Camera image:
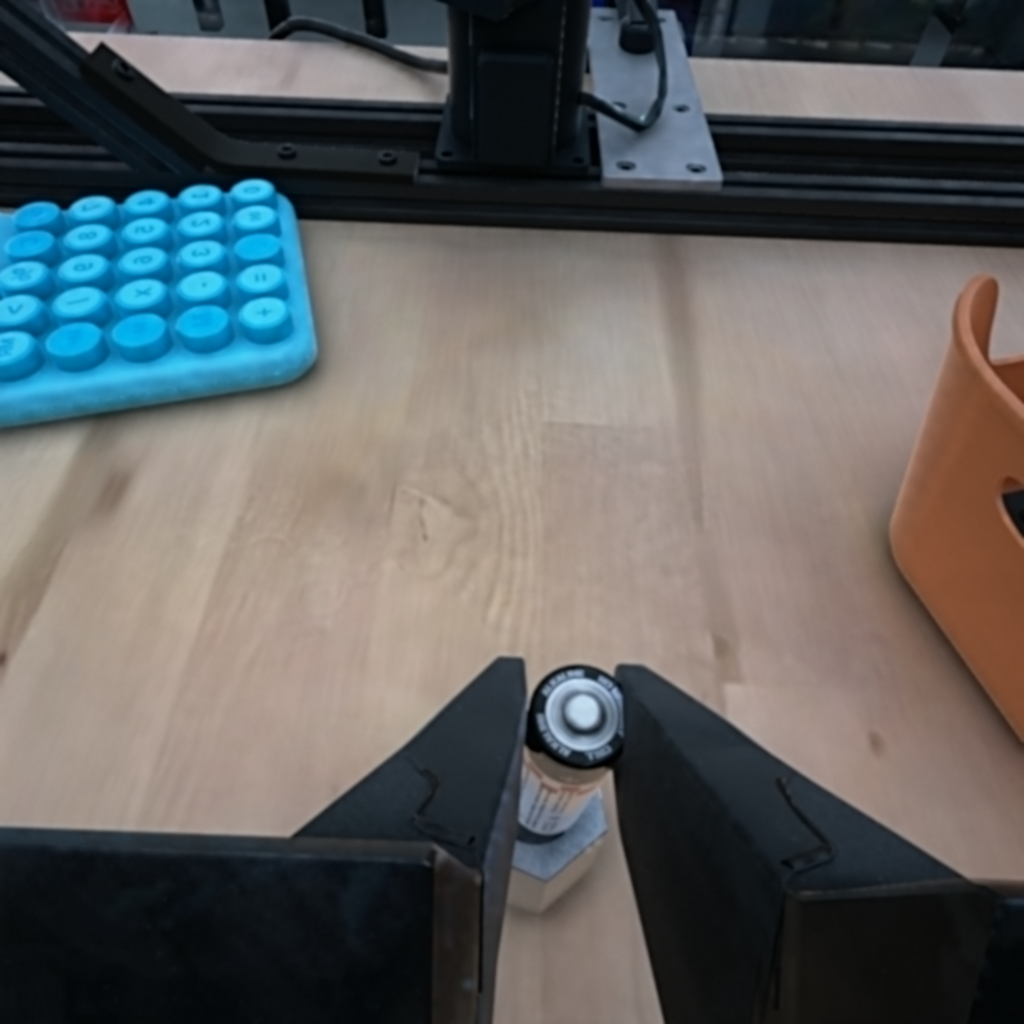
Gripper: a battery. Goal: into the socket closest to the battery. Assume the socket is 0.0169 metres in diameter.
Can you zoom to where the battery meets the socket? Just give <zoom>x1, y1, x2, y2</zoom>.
<zoom>390, 610, 670, 890</zoom>
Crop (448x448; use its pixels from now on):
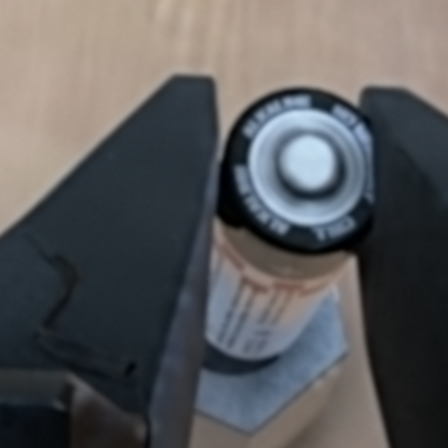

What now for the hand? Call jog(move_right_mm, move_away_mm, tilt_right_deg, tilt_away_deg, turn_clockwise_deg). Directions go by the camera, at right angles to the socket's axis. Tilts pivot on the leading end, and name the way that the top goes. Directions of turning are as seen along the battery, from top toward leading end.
jog(-2.0, 0.3, -3, 4, 0)

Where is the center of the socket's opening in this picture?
[231, 301]

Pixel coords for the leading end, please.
[250, 294]

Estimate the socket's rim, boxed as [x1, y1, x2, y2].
[161, 232, 301, 375]

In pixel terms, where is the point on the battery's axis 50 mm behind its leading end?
[309, 161]

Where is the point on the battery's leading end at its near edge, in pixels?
[238, 358]

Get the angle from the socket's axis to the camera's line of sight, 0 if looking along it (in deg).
17°

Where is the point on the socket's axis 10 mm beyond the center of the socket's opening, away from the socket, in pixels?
[235, 274]

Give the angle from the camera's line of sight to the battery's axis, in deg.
13°

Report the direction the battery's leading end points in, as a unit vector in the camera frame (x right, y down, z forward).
[-0.06, 0.54, 0.84]

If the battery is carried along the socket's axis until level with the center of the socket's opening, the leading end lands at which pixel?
[247, 307]

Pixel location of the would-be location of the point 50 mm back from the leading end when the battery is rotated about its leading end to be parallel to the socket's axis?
[286, 111]

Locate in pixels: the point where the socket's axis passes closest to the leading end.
[233, 288]

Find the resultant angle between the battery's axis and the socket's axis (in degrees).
5°
